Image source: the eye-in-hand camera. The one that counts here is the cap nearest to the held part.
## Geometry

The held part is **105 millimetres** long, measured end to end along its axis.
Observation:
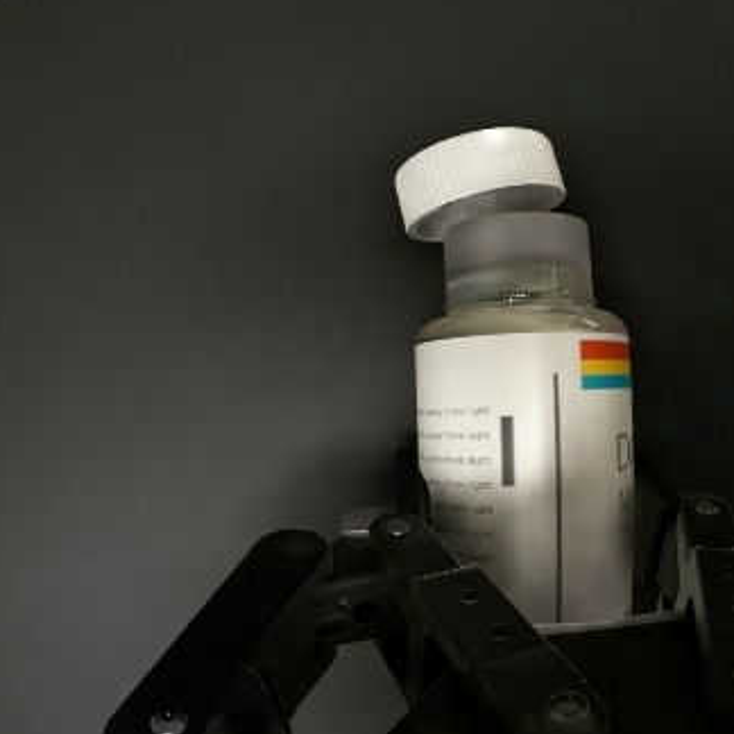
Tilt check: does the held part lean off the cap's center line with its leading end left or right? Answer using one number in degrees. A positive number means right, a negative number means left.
+11
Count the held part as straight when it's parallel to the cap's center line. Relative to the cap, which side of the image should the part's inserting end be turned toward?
Left
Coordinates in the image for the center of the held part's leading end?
(515, 231)
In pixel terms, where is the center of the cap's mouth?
(487, 215)
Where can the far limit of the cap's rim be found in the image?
(492, 231)
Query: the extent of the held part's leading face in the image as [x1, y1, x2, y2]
[443, 211, 587, 248]
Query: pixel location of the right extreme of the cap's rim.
(557, 197)
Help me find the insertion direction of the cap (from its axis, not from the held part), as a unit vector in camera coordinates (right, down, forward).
[-0.21, -0.97, 0.10]
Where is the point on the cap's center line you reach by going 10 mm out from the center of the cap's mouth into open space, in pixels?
(497, 254)
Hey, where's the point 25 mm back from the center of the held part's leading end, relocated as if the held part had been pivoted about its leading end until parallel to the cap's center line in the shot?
(540, 332)
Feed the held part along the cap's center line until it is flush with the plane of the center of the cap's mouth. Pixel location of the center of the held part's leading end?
(509, 209)
